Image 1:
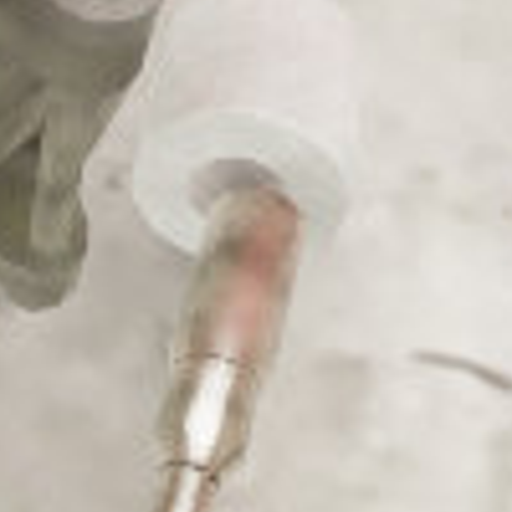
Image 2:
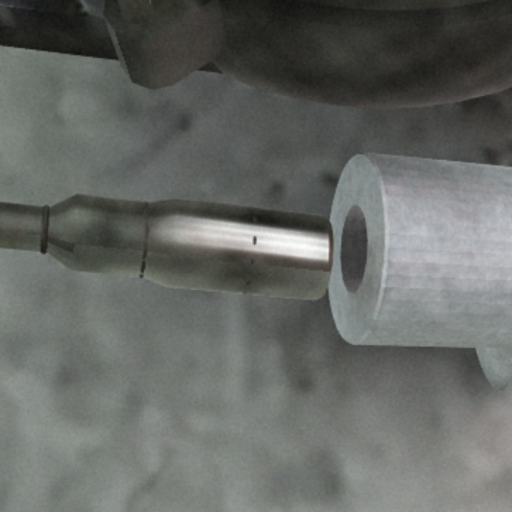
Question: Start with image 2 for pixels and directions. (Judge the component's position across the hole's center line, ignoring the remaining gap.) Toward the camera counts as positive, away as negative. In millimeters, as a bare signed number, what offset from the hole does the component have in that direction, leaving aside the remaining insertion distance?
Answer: 4.3
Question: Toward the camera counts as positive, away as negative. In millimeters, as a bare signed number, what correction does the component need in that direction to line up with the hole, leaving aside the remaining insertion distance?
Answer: -4.3
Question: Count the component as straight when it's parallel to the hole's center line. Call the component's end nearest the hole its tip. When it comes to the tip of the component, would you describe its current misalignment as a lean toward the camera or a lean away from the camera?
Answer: Toward
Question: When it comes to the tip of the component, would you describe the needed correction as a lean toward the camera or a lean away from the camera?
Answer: Away
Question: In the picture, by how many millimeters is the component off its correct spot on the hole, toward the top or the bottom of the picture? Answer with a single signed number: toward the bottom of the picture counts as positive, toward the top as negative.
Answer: +1.9 mm
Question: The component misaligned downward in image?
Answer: Yes
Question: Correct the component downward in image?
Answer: No
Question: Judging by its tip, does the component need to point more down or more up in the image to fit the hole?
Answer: up
